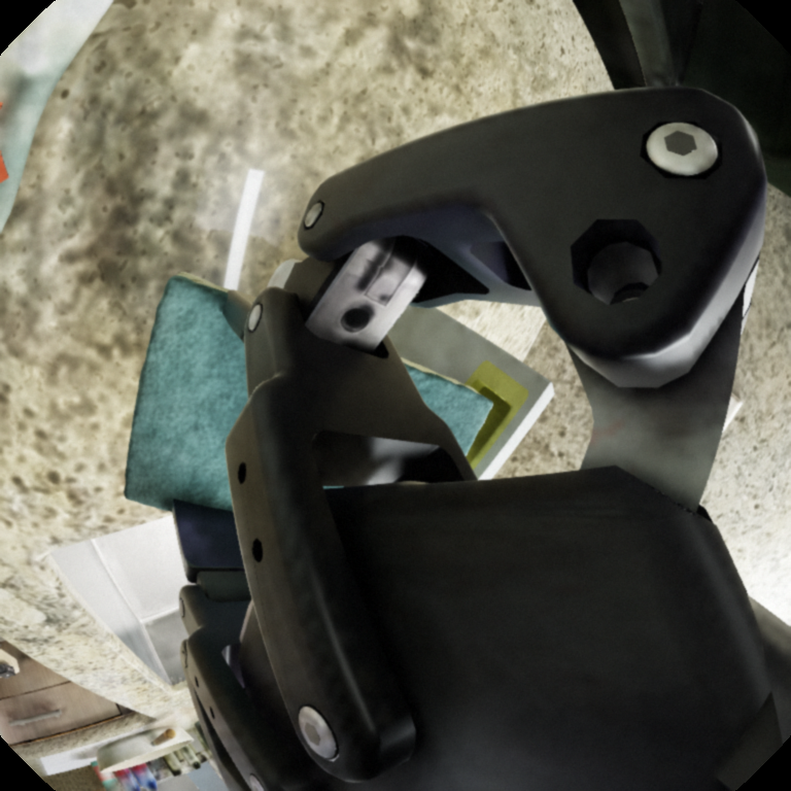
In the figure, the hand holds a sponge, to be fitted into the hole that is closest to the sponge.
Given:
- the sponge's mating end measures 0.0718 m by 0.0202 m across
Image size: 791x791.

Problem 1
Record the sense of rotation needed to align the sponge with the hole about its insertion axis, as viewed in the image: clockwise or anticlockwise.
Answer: clockwise

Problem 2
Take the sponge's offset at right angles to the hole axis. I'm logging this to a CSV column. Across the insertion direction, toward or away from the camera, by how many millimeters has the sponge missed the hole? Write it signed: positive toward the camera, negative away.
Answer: 5.3

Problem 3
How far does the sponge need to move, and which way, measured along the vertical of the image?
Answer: 5.5 mm toward the top

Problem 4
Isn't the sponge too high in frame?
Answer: No

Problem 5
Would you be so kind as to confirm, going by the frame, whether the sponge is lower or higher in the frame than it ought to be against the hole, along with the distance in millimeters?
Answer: Lower, 5.5 mm

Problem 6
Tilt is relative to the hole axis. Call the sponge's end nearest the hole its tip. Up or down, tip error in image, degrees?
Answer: Down 7.3°

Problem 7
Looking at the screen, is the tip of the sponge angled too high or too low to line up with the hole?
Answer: Too low

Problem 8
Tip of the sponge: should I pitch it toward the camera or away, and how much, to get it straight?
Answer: Away, 31.8°

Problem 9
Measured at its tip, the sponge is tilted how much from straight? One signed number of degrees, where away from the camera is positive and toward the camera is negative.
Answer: -31.8°

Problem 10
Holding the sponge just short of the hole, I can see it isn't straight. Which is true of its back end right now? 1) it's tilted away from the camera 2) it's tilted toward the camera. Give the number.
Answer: 1
